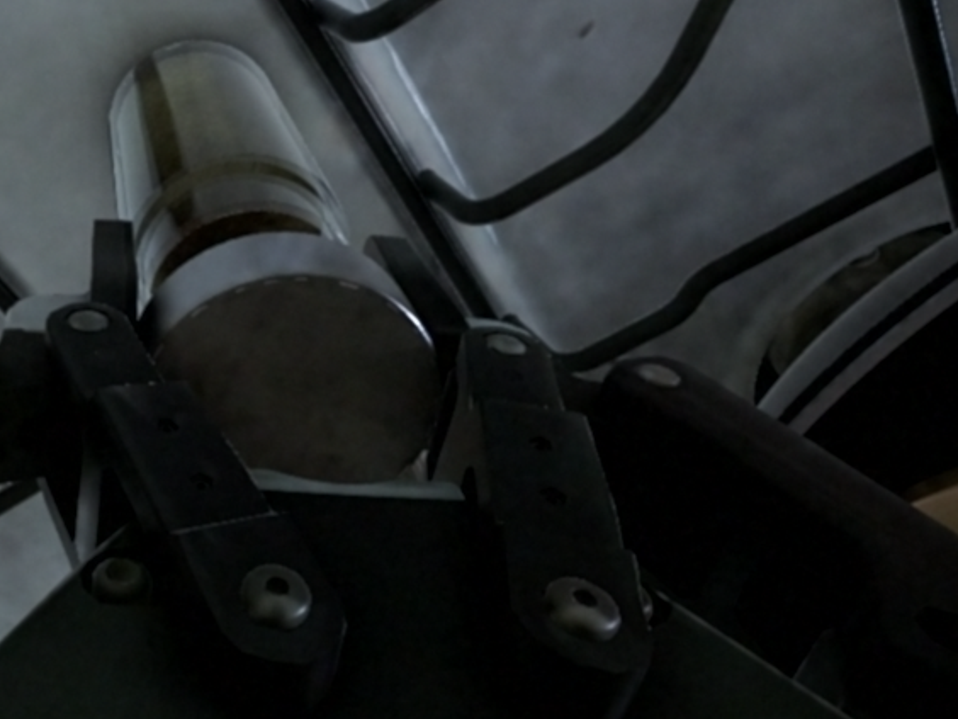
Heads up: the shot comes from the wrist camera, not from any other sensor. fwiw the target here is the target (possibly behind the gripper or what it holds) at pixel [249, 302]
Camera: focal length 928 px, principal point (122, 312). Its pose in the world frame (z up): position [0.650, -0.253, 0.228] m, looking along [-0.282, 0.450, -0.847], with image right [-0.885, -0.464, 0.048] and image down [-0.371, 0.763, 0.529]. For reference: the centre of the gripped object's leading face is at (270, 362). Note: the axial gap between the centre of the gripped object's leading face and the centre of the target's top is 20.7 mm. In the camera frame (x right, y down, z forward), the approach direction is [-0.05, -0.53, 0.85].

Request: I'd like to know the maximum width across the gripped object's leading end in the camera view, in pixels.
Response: 291

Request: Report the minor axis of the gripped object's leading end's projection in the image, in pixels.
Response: 243

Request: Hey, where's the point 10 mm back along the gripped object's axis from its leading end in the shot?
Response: (281, 398)

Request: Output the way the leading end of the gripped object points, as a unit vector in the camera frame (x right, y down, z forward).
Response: [-0.03, -0.47, 0.88]

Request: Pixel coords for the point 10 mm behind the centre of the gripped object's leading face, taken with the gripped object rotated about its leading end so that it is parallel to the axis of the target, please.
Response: (282, 402)

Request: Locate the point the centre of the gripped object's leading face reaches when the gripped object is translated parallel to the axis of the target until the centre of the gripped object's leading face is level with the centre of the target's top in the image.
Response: (248, 294)

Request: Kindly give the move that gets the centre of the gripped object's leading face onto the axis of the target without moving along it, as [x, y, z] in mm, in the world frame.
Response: [-1.0, 1.3, 0.0]

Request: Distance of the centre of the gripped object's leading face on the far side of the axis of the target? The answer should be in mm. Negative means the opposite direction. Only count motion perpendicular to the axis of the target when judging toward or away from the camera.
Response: -1.7

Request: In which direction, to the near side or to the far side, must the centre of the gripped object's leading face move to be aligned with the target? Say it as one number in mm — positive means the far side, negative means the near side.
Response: 1.7

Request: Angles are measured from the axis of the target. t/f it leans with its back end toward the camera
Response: true

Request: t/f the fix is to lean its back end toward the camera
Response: false

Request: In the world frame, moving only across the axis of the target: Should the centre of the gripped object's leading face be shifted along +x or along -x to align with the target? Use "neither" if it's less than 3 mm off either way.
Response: neither

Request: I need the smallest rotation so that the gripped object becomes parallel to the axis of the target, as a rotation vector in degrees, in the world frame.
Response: [-3, -3, 0]

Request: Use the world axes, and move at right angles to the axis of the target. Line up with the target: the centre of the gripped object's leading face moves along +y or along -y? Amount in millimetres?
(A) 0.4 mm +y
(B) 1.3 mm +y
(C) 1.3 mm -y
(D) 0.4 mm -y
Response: B
